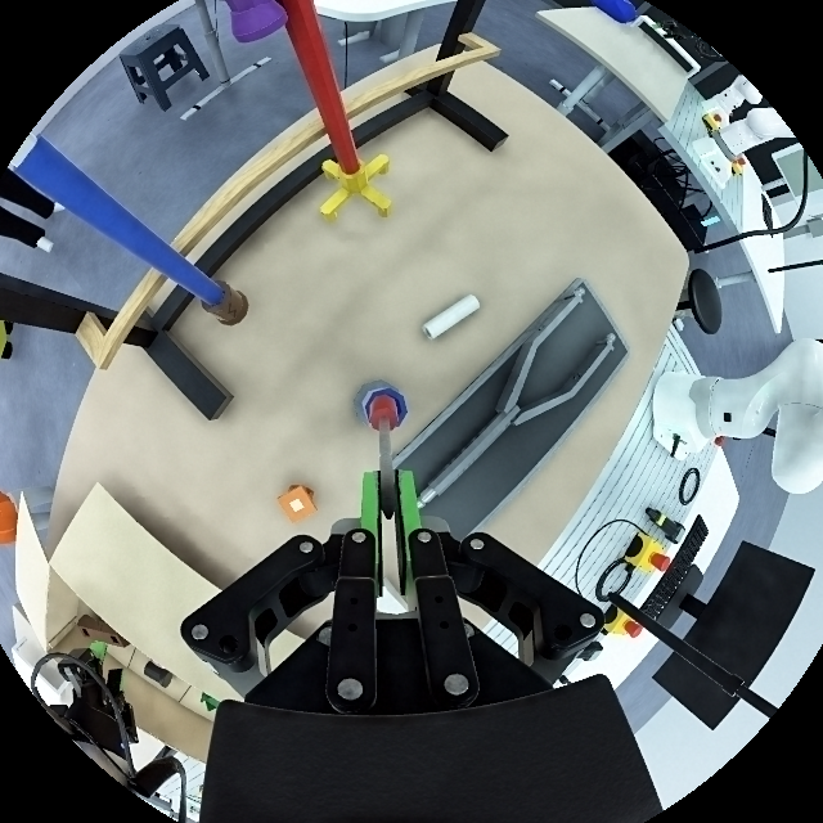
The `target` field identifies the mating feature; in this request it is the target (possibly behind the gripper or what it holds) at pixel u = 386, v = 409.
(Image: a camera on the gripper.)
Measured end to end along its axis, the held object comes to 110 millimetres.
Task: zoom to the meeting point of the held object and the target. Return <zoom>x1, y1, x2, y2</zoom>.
<zoom>320, 340, 450, 470</zoom>
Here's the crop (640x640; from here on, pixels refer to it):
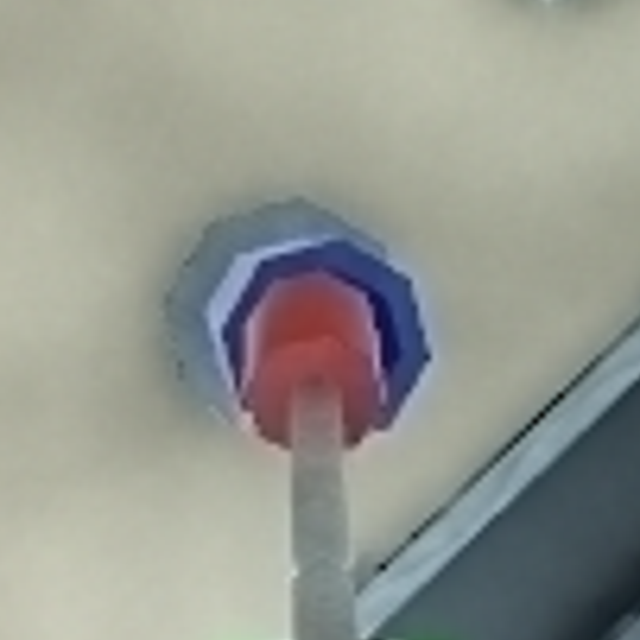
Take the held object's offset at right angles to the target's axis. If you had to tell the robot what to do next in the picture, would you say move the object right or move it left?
I'd say move it right.
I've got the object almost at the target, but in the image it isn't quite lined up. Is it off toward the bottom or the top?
top
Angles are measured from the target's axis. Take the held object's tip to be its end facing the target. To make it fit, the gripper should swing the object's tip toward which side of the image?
Left
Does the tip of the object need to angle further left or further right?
Further left
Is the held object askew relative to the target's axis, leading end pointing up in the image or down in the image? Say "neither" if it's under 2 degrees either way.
Up
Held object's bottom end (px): [312, 329]
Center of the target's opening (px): [326, 344]
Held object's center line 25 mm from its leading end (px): [315, 413]
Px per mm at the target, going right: 6.6
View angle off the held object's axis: 26 degrees
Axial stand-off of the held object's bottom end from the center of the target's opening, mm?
Can't tell exactly when looking along the axis: roughly 3 to 28 mm. A side view would settle it.
